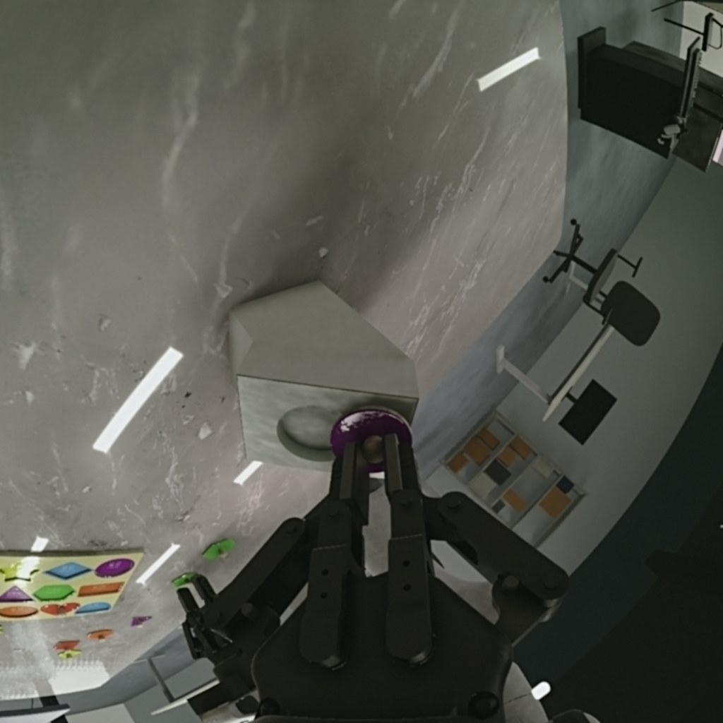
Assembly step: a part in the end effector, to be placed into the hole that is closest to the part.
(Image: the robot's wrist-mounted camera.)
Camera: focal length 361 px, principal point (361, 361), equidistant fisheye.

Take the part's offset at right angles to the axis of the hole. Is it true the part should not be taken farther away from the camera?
No
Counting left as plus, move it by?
29.0 mm
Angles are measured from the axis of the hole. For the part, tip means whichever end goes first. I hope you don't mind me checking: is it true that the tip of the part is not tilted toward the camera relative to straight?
Yes
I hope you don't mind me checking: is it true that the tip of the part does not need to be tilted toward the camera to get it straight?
No
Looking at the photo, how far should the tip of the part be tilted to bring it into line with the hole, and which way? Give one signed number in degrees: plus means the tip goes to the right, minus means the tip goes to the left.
-2°
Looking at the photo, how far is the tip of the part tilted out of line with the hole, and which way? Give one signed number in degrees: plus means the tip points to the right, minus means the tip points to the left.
2°
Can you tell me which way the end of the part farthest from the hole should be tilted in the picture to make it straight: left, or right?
Right
